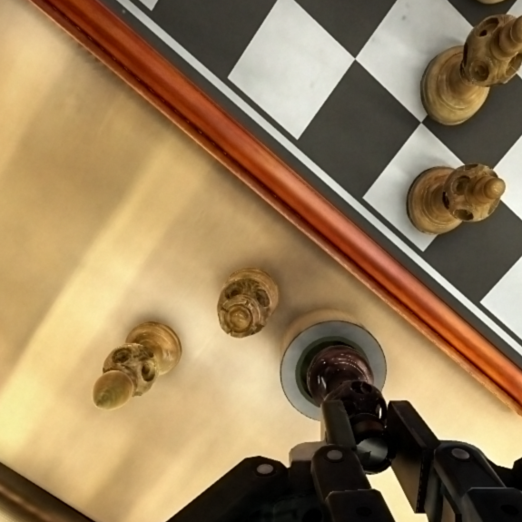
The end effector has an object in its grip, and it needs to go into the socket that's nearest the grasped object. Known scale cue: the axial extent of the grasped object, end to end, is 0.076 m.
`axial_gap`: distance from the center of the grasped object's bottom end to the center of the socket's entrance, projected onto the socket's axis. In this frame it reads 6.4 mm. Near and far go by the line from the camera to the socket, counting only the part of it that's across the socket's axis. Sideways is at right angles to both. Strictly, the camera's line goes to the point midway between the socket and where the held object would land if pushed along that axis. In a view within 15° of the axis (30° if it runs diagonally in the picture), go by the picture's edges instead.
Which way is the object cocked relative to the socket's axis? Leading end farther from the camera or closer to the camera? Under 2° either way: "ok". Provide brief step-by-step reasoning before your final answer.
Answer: If it were straight, the object would be seen about 18° from end-on
It's seen about 19° from end-on
Its rear end leans 19 - 18 = 1° farther from the camera, so its leading end points closer to the camera
Final answer: ok
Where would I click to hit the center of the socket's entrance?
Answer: x=333, y=373
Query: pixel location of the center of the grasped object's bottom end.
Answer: x=338, y=376
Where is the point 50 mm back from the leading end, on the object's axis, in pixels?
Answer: x=358, y=416
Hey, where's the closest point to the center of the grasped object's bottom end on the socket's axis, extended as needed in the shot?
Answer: x=334, y=377
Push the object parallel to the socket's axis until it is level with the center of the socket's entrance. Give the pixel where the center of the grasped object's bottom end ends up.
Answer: x=337, y=372
